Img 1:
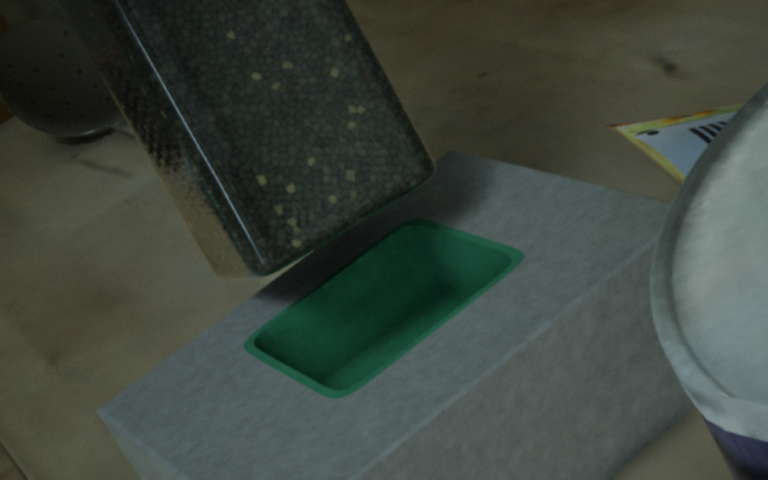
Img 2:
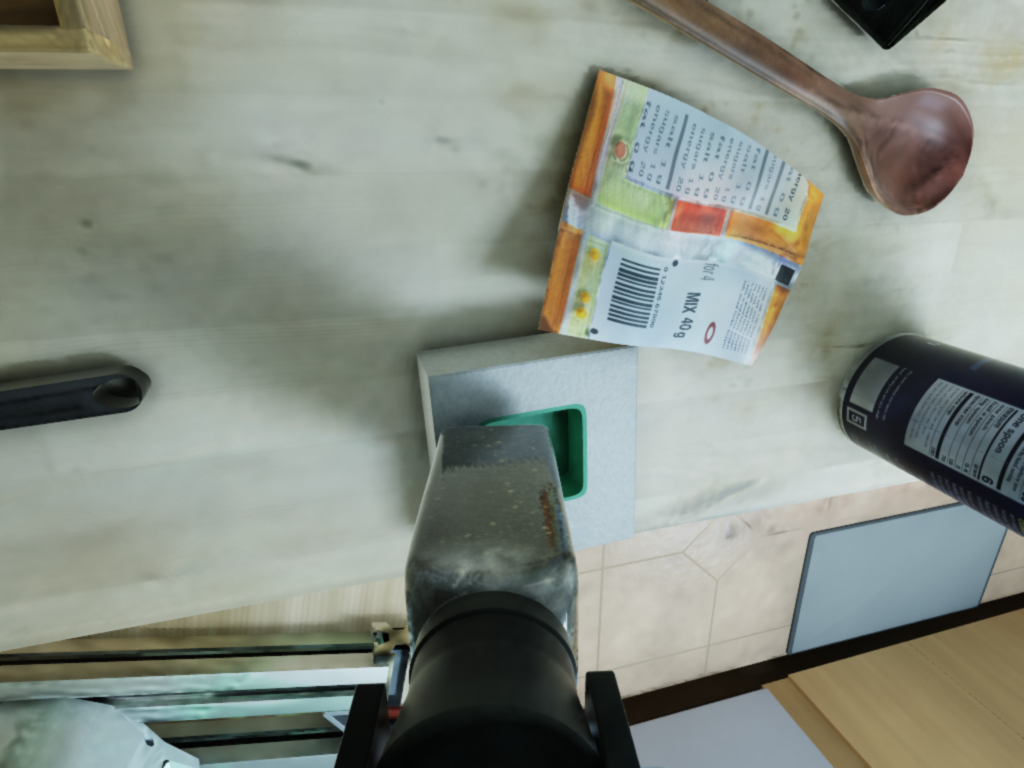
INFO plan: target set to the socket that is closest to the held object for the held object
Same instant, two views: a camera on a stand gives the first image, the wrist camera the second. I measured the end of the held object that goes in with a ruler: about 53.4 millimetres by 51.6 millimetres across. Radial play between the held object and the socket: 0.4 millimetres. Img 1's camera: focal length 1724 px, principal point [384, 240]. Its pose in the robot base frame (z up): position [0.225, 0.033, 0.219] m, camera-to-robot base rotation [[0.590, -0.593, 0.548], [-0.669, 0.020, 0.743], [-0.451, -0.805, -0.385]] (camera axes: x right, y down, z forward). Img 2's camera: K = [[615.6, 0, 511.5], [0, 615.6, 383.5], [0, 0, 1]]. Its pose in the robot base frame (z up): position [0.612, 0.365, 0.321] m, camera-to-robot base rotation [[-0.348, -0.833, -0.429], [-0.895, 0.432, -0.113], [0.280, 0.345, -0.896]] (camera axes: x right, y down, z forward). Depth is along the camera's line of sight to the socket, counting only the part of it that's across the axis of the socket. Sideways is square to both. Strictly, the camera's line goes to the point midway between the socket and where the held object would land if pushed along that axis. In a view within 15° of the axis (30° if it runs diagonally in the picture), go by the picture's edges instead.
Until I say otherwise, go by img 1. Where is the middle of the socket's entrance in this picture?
[378, 301]

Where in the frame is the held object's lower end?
[326, 230]

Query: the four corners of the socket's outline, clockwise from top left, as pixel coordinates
[245, 342], [409, 221], [521, 257], [342, 396]

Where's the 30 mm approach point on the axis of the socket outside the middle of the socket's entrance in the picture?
[318, 198]

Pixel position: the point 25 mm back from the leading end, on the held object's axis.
[276, 141]

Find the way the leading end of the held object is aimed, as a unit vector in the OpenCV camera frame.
[0.48, 0.87, 0.11]

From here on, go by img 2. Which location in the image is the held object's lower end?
[496, 473]

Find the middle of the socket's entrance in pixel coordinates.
[534, 460]

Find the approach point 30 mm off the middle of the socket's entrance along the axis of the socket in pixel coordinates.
[554, 489]

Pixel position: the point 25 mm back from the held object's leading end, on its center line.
[496, 496]

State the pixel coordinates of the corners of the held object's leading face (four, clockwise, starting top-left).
[440, 426], [549, 422], [550, 517], [446, 520]

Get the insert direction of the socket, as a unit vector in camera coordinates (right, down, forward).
[-0.28, -0.34, 0.90]

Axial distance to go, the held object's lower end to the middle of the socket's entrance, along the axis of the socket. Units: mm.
13 mm

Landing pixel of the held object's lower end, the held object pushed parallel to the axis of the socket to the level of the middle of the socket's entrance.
[490, 461]

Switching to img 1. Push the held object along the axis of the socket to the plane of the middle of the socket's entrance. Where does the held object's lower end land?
[350, 272]

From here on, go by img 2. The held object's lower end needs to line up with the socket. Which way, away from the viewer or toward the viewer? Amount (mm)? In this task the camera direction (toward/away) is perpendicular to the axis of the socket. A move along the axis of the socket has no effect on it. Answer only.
14 mm away

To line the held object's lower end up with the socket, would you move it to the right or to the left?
right

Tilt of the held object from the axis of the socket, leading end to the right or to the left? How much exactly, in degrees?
12° right

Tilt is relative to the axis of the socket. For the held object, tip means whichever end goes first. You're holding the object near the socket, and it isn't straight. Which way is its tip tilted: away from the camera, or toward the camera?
away

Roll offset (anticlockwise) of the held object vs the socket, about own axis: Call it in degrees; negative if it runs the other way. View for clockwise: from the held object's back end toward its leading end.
-2

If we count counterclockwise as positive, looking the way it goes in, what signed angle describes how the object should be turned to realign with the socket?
2°
